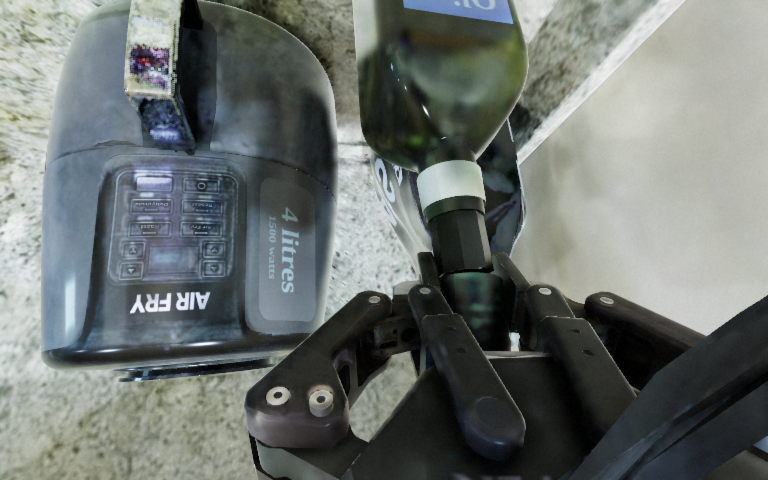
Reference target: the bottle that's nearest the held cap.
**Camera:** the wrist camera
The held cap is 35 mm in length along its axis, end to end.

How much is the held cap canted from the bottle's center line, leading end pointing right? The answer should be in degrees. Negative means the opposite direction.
4
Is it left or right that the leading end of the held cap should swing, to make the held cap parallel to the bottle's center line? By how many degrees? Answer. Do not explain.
4° left
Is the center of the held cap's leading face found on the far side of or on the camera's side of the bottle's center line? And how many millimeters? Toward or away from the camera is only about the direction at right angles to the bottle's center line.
Can't tell exactly from this view: somewhere between 9 mm to the camera's side and 2 mm to the far side. A closer look or another angle would help.
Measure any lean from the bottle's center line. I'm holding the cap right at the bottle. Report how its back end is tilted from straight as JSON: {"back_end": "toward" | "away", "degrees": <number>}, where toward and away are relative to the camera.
{"back_end": "toward", "degrees": 6}
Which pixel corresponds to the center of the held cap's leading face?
[466, 282]
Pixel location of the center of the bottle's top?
[464, 274]
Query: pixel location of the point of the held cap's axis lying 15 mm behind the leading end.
[469, 316]
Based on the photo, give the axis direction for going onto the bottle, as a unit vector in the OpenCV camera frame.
[-0.08, -0.94, 0.32]
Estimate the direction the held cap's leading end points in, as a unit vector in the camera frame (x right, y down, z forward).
[0.01, -0.92, 0.40]
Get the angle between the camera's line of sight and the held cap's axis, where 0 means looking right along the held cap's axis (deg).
74
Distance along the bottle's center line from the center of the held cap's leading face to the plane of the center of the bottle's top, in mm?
4 mm
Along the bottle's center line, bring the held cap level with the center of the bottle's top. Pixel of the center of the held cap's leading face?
[465, 274]
